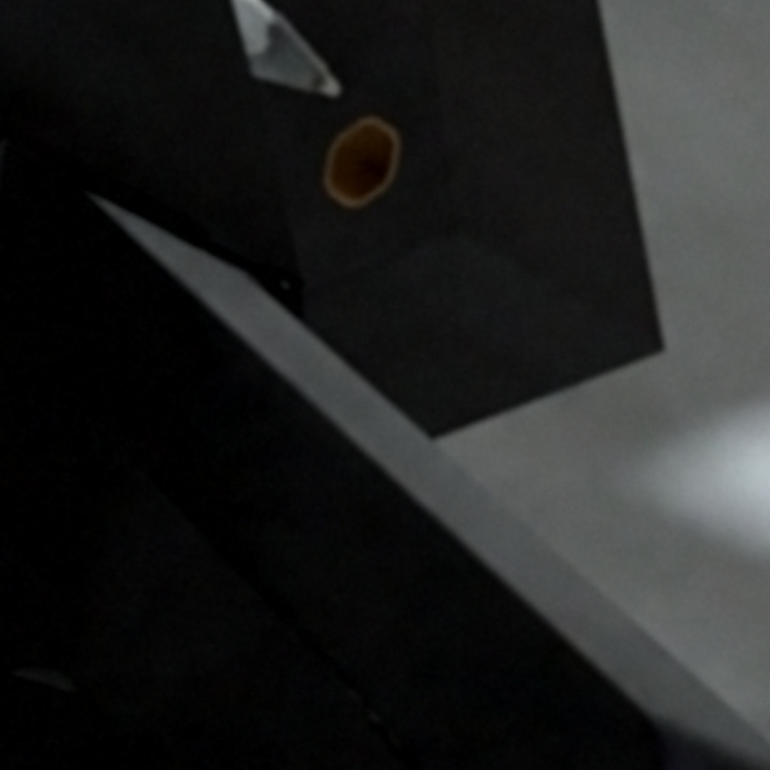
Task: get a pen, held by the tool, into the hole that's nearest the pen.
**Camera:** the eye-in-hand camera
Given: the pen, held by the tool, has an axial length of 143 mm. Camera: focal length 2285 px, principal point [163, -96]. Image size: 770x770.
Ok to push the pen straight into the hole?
No. Shift the pen 5.1 mm down in the image and 5.8 mm farther from the camera. Then guide it straight in.
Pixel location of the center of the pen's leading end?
[336, 90]
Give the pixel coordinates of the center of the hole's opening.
[361, 162]
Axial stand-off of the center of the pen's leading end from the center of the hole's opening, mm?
14.2 mm
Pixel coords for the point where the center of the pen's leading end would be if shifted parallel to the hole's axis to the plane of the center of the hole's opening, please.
[418, 140]
